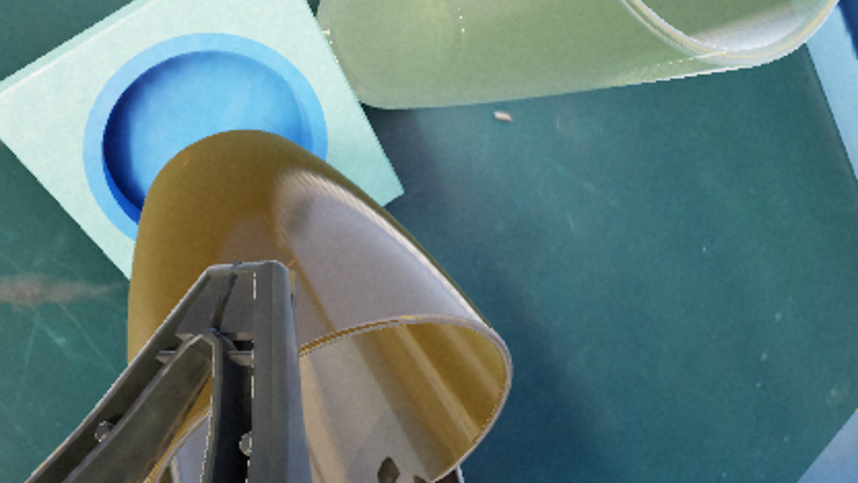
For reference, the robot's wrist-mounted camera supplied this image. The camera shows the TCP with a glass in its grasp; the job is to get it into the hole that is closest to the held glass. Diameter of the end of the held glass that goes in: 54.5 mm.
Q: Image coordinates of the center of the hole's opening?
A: [212, 154]

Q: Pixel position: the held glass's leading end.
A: [232, 202]

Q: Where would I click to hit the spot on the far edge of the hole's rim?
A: [246, 238]

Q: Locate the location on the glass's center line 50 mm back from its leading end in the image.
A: [292, 337]

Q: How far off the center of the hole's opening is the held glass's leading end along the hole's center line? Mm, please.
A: 10 mm

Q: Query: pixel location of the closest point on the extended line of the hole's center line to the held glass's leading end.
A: [218, 168]

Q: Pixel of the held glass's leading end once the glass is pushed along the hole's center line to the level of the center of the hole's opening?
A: [226, 187]

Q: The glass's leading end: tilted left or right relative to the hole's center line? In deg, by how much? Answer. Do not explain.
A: left, 1°

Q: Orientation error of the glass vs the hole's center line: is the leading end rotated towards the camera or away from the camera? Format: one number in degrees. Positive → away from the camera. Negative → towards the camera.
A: -13

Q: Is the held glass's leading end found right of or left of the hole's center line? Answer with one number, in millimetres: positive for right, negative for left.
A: 0

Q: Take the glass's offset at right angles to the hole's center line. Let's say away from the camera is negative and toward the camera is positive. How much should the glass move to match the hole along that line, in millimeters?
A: +11 mm
